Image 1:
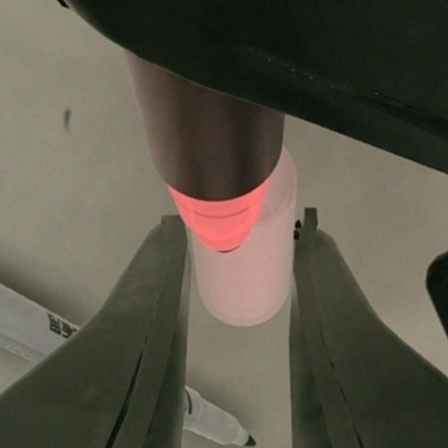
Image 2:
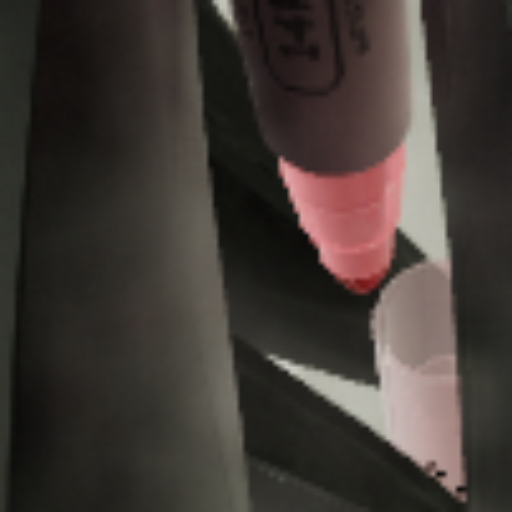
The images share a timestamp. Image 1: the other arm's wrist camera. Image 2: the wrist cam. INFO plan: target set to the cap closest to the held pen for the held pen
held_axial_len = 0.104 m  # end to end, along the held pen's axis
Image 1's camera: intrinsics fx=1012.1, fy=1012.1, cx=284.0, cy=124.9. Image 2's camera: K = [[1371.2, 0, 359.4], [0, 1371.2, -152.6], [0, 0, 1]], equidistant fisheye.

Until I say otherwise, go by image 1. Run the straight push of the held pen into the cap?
Not yet. Move the held pen 2 mm right and 8 mm away from the camera. Then push it straight in.
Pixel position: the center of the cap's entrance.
(240, 178)
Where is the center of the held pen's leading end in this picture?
(226, 243)
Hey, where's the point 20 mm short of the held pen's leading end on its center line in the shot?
(221, 170)
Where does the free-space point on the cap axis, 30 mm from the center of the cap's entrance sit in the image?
(236, 43)
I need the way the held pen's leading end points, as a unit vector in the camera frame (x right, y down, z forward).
[-0.03, 0.43, 0.90]
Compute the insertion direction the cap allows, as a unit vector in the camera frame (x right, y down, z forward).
[-0.03, 0.43, 0.90]
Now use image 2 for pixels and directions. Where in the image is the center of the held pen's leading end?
(360, 285)
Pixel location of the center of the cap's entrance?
(445, 320)
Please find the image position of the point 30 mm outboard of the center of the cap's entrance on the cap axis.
(435, 127)
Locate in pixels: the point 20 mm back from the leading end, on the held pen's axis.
(341, 163)
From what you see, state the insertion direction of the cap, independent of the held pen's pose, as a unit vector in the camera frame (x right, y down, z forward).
[0.07, 0.72, 0.69]
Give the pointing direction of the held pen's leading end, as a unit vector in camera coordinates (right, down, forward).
[0.07, 0.72, 0.69]
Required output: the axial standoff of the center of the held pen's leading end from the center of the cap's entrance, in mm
1
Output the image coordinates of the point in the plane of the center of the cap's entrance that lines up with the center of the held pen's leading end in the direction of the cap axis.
(361, 290)
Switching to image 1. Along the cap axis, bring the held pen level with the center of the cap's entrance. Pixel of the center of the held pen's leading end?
(227, 246)
